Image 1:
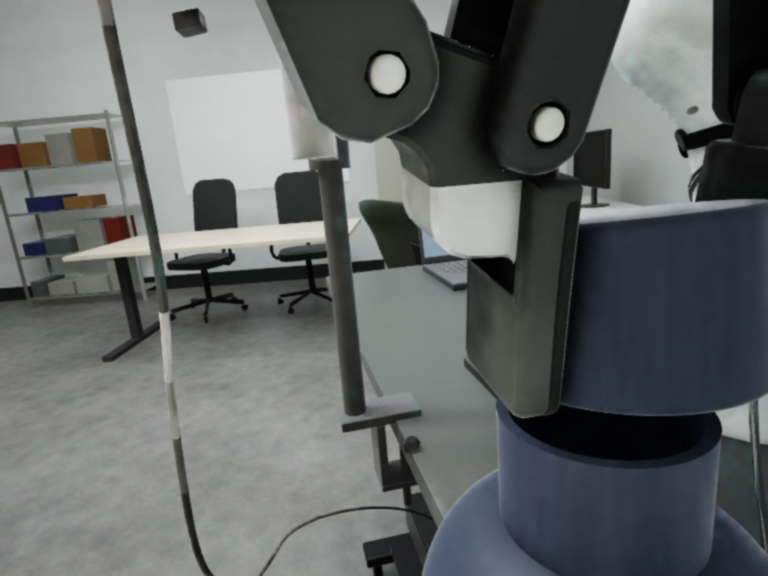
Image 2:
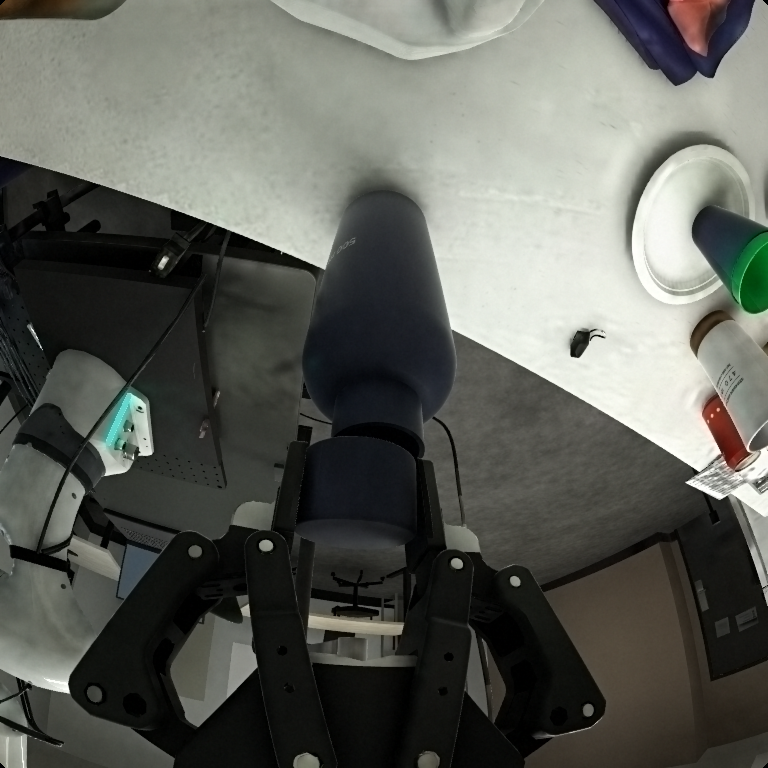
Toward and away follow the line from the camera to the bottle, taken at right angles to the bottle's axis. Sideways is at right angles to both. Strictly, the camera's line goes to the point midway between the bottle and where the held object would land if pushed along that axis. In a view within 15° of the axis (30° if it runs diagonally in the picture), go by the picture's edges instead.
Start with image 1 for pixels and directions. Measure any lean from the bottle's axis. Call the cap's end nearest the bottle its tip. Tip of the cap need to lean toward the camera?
No

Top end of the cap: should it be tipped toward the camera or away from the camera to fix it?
toward

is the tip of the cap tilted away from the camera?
no

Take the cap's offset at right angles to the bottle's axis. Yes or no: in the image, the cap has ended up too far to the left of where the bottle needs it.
No

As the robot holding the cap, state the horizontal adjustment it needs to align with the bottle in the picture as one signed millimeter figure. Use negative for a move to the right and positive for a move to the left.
+4.8 mm

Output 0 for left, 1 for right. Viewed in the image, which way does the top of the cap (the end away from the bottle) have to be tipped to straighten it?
1

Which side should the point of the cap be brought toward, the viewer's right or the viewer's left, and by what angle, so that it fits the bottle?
The viewer's left, 4°

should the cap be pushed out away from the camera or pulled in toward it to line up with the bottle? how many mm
pulled in toward the camera, 4.7 mm

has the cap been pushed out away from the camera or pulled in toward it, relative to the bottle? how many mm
pushed out away from the camera, 4.7 mm

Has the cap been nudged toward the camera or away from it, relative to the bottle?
Away from it
